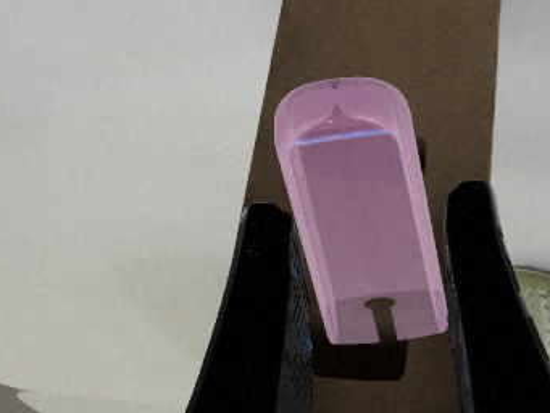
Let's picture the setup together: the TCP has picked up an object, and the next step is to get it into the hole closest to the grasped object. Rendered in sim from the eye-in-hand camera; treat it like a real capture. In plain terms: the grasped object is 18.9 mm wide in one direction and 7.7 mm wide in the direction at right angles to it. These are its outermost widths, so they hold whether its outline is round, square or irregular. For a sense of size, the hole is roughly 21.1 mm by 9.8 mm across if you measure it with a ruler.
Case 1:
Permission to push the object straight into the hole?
Not yet. Twist the object 12 deg clockwise, as seen from its tail end. Move the object 0.008 m left and 0.002 m closer to the camera. Then guide it straight in.
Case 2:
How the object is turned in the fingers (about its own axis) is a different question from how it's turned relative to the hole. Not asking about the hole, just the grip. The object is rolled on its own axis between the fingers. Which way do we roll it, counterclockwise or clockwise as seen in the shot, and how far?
Clockwise, 3°
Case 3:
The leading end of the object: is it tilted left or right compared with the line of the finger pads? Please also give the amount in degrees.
1 deg right
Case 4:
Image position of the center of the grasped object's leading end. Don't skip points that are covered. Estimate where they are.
(386,316)
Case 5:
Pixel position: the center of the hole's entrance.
(339,347)
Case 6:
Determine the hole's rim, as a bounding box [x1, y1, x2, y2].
[272, 314, 407, 381]
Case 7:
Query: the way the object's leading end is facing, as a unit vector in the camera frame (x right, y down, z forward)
[0.10, 0.50, 0.86]
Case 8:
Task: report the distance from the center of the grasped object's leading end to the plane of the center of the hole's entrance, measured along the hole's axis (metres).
0.003
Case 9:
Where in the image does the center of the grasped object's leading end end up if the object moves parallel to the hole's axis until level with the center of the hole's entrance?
(387,322)
